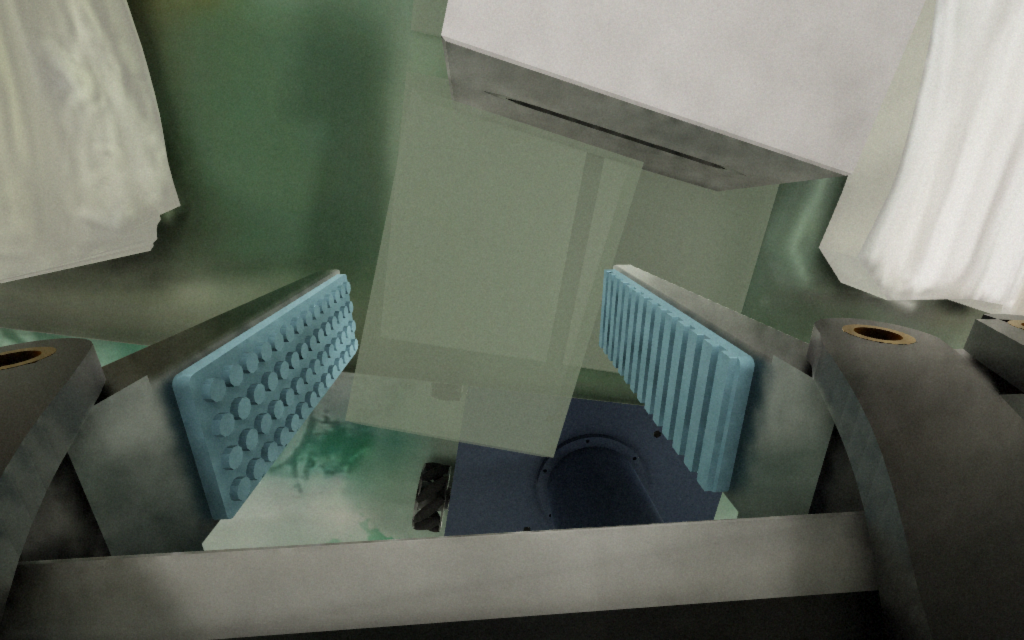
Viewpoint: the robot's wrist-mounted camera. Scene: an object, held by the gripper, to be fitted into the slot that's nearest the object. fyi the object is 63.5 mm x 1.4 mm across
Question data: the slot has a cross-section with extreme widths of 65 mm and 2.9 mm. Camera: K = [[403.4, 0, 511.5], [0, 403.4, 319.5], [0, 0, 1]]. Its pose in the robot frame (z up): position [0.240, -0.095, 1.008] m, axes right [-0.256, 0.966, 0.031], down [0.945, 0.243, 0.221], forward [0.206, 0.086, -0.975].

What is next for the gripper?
Move the object 23 mm to the right and 5 mm further from the camera. Then guide it straight in.

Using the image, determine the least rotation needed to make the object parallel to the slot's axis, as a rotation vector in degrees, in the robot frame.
[0, 2, 0]

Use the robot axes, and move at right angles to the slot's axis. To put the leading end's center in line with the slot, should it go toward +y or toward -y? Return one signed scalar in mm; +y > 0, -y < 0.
23

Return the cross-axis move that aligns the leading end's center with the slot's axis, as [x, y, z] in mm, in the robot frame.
[0.0, 23.5, -2.6]

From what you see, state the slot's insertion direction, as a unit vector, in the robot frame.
[-1.00, 0.00, 0.00]
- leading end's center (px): (534, 126)
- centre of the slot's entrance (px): (621, 135)
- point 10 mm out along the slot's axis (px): (610, 173)
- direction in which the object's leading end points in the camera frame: [0.26, -0.95, -0.17]
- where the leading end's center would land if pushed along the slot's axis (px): (538, 107)
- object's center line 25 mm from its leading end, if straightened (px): (509, 221)
